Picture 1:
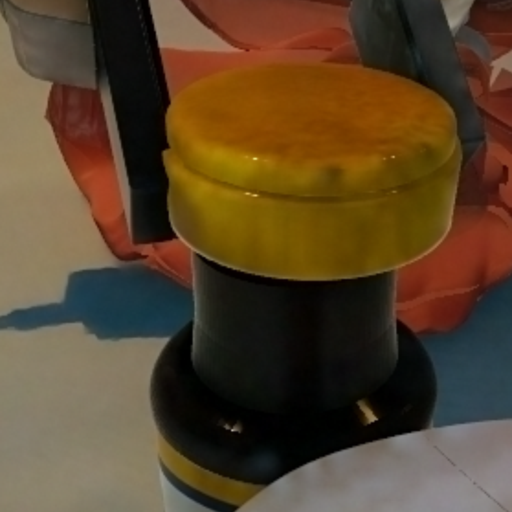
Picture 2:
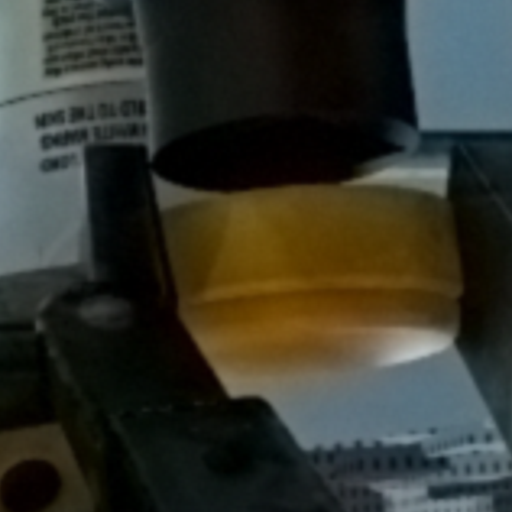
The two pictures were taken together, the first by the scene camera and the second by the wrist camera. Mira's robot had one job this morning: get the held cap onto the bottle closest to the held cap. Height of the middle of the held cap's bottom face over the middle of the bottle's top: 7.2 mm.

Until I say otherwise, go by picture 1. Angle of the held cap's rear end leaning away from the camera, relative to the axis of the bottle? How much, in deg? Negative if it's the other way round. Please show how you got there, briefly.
Leading end at (312,206)
10 mm back along its center line: (313,141)
If it were straight, that would be at (312,141)
The difference has a component of 0.1 px nearer to the camera
At about 2.86 px/mm, that's 0.1 / 2.86 = 0.0 mm
Its rear end leans asin(0.0 / 10) = 0° that way
Final answer: 0
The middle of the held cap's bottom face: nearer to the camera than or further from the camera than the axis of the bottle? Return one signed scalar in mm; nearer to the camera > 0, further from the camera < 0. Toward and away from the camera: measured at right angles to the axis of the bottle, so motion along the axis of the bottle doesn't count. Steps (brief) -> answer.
Picture 1: leading end at (312,206), bottle at (295,232)
Picture 2: leading end at (287,230), bottle at (285,156)
Let g be the gap along the axis, d the offset away from picture 1's camera, and s the offset to the right in picture 1
s ≈ 2.4 mm
In picture 1 it looks 3.6 mm out along the axis: 0.88 g + 0.48 d = 3.6
In picture 2 it looks 8.7 mm out along the axis: 0.96 g - 0.25 d + 0.13 s = 8.7
Solving: g = 7.2 mm, d = -5.8 mm
Final answer: 5.8
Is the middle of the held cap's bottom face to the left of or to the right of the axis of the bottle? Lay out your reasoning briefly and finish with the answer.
Leading end at (312,206), bottle at (295,232)
Gap along the axis ≈ 7.2 mm
Pushed straight on, it lands at (312,251)
Its miss has a component of 16.4 px to the right
Scale that way ≈ 6.73 px/mm
Offset = 16.4 / 6.73 = 2.4 mm
Final answer: Right
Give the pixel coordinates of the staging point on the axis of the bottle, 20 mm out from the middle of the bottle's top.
(295,107)
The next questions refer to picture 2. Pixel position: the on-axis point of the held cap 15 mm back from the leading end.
(296,355)
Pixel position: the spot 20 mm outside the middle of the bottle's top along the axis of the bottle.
(298,326)
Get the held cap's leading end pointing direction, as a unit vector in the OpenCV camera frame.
[-0.02, -0.92, 0.40]
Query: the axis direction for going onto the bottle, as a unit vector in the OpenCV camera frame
[-0.01, -0.91, 0.40]
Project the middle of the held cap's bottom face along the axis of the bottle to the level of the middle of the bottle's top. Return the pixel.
(282,171)
